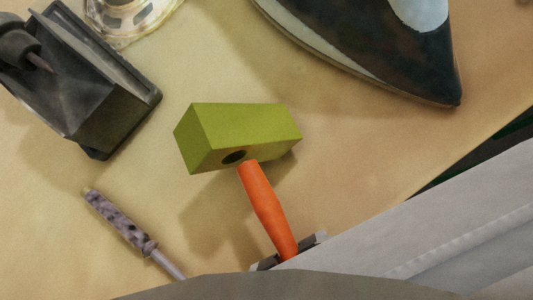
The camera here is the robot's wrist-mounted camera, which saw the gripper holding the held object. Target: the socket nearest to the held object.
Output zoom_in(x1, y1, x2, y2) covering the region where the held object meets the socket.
zoom_in(180, 110, 320, 250)
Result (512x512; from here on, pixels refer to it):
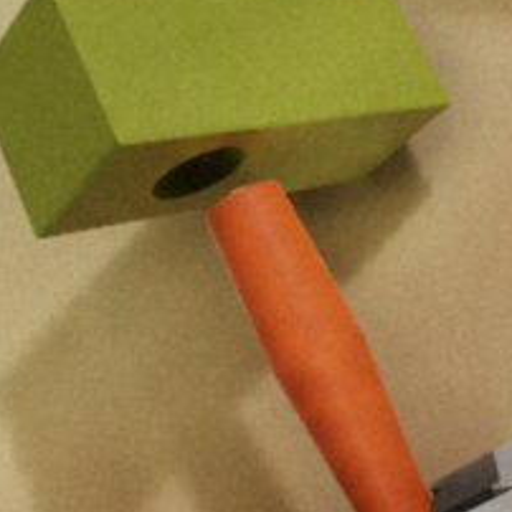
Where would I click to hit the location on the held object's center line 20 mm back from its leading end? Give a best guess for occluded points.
(297, 310)
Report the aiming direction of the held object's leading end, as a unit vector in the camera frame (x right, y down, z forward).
[-0.45, -0.86, 0.25]
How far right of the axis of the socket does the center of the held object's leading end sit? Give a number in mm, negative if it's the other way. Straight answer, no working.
3.9
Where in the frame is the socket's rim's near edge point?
(191, 157)
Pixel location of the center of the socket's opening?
(199, 173)
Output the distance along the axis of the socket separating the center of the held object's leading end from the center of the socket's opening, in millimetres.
4.6
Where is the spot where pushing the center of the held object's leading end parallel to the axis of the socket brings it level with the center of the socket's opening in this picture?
(223, 161)
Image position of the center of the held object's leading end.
(236, 188)
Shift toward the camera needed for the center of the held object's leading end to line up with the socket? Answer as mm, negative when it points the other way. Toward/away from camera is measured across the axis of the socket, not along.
-0.2
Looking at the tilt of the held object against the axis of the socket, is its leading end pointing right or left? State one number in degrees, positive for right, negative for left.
-1
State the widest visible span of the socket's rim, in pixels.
103
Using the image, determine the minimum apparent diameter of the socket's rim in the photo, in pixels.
34
